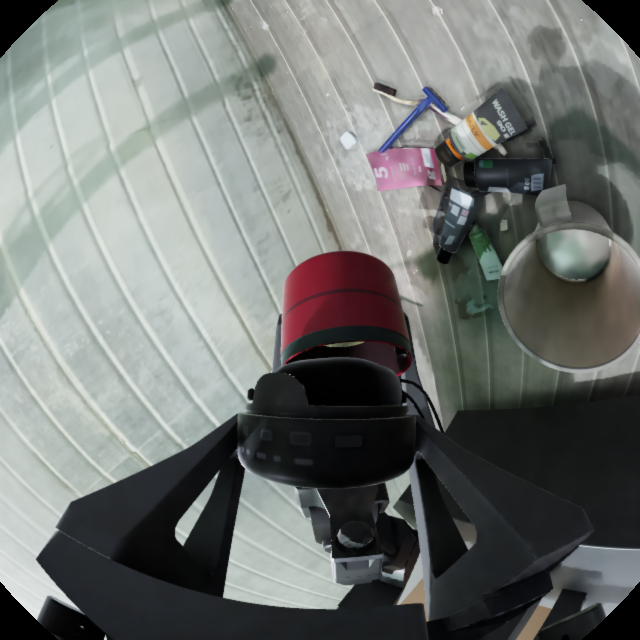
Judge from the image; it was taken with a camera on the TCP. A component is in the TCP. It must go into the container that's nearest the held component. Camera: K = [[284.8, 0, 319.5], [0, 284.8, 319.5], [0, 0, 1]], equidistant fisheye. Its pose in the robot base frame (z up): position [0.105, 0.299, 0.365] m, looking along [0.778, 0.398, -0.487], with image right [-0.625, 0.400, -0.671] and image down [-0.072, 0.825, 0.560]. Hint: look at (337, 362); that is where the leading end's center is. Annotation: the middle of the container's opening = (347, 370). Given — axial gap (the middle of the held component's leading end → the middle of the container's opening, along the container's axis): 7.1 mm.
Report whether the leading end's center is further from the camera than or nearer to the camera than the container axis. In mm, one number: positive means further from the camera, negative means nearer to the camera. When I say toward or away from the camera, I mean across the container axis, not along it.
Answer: -29
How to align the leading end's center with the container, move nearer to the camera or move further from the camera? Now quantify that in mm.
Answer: further, 29 mm
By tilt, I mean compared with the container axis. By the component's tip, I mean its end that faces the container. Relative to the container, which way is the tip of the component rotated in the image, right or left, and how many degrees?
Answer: Right, 5 degrees
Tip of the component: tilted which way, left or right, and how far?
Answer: 5° to the right
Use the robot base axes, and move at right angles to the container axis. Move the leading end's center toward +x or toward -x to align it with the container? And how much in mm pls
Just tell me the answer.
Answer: +x, 13 mm
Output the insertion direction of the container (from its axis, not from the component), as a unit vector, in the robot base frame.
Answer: [0.50, -0.51, -0.70]
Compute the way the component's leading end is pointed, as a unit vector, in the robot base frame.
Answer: [0.29, -0.66, -0.70]
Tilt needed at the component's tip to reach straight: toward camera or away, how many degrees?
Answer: Away, 14°
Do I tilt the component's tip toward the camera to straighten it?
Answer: No.
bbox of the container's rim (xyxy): [283, 341, 410, 390]
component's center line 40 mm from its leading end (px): (336, 463)
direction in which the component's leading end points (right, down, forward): [0.02, -0.95, 0.30]
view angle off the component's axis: 81°
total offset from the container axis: 29 mm
